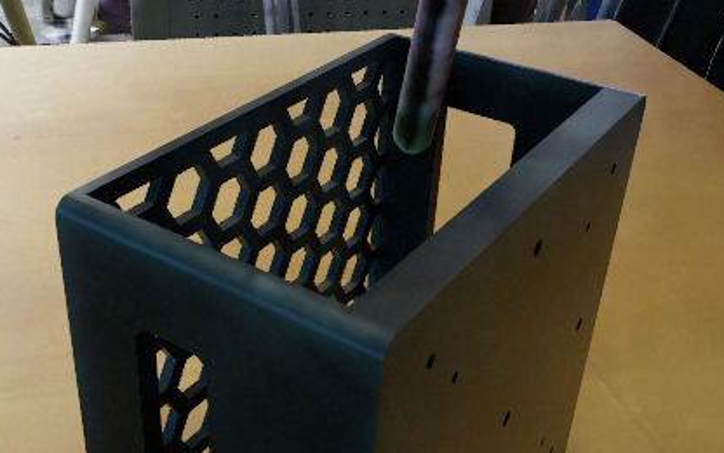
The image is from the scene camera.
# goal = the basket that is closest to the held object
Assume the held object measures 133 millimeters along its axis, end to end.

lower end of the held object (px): (411,141)
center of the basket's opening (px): (378,134)
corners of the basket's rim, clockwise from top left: (83,195), (395,36), (604,87), (349,307)
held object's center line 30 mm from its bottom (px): (432,49)
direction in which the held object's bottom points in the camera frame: [-0.05, 0.52, 0.85]
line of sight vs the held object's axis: 38°
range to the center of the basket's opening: 21.7 cm
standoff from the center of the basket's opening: 2.1 mm
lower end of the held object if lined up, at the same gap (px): (379,126)
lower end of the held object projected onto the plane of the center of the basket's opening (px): (410,150)

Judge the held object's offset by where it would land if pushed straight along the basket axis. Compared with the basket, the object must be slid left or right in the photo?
Left

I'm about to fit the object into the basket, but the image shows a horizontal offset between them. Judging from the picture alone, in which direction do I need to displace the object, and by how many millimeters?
Left, 7.5 mm.

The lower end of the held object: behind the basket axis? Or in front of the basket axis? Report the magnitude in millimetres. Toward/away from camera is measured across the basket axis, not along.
in front, 7.1 mm

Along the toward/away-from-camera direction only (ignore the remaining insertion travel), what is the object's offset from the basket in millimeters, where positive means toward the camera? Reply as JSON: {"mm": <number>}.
{"mm": 7.1}

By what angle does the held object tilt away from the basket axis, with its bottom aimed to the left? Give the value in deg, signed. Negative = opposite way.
5

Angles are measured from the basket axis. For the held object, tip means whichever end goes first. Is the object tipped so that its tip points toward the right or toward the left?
Its tip points toward the left.

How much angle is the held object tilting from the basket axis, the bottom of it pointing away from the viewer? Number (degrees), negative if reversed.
27

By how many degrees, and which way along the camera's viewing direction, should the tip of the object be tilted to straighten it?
27° toward the camera
